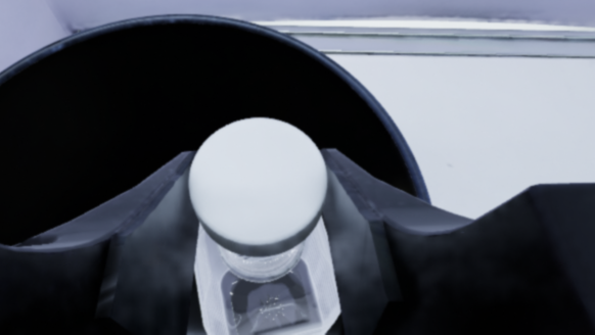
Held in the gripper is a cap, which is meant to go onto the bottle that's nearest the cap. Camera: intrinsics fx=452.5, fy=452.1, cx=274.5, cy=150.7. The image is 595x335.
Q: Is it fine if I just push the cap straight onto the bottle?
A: Not yet. Move the cap 1.7 mm left and 10.1 mm to the far side. Then push it straight on.

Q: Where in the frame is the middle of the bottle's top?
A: (259, 224)

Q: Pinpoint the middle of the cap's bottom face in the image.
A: (259, 192)

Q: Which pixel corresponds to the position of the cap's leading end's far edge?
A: (251, 136)

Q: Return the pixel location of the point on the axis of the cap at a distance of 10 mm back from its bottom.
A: (258, 179)

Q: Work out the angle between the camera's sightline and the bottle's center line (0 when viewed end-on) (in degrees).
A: 19

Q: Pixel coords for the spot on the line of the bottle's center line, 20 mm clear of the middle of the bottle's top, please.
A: (256, 208)

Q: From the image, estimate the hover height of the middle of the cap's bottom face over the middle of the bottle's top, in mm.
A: 60.0

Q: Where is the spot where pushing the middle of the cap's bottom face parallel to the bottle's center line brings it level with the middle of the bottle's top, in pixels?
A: (266, 246)
